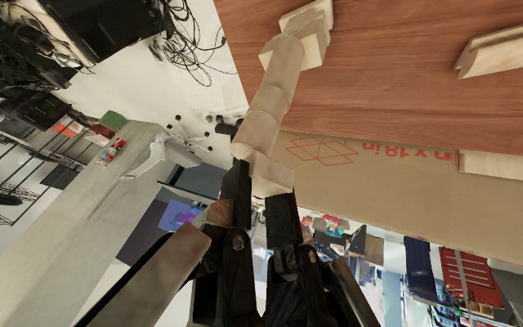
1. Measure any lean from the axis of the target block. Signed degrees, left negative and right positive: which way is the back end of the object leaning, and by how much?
+9°
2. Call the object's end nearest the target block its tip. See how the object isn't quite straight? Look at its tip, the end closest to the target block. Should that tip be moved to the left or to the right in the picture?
Right
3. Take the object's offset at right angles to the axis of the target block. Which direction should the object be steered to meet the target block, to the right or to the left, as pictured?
It should be steered to the left.
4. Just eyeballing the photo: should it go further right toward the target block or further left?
It should go further left.
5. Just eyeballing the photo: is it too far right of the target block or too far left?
It's too far right.
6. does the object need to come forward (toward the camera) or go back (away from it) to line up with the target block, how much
back, 8.2 mm
